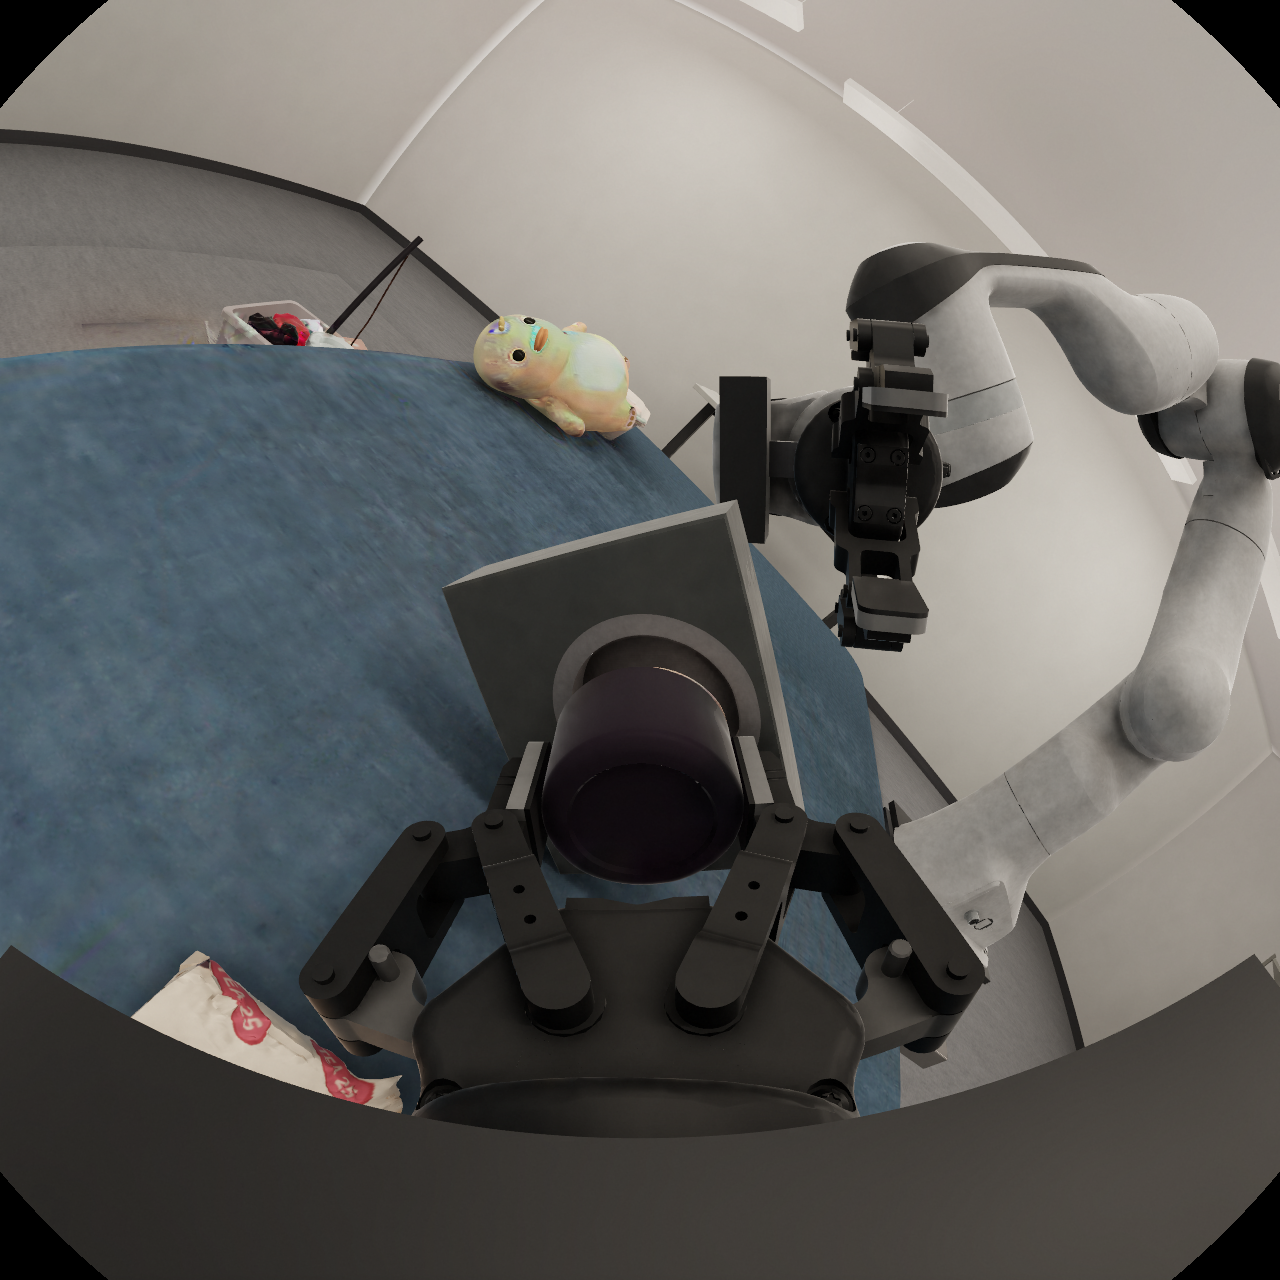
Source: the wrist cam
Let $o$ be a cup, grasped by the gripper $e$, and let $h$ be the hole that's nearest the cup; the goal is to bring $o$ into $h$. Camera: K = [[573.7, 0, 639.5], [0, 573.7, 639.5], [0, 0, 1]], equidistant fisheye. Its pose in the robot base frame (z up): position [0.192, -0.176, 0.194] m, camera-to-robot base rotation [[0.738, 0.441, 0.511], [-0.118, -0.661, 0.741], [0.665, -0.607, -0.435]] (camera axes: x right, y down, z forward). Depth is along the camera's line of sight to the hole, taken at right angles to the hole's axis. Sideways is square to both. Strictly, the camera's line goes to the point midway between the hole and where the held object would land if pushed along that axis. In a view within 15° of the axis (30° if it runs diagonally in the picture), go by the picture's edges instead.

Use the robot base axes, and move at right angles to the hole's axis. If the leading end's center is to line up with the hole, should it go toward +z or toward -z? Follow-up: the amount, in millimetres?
3.4 mm +z
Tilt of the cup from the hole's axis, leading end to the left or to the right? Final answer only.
Left
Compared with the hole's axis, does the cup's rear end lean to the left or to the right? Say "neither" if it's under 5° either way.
Right
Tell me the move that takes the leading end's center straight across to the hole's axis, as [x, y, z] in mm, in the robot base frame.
[-2.2, 1.3, 3.4]
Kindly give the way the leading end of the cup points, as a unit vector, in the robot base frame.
[0.31, 0.93, -0.17]
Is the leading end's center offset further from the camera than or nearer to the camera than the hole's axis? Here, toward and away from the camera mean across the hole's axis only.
Further
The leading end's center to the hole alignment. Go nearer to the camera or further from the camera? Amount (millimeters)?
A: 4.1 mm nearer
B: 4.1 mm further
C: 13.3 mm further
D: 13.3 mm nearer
A
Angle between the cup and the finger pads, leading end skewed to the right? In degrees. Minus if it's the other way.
0
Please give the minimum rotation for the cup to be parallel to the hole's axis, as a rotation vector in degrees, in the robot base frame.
[8, -5, -11]
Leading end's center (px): [643, 741]
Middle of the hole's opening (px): [652, 716]
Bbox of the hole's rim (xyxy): [571, 635, 739, 786]
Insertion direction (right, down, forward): [0.26, -0.36, 0.90]
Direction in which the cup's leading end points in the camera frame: [0.01, -0.38, 0.93]
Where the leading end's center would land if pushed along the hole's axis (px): [651, 726]
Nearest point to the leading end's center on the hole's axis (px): [645, 731]
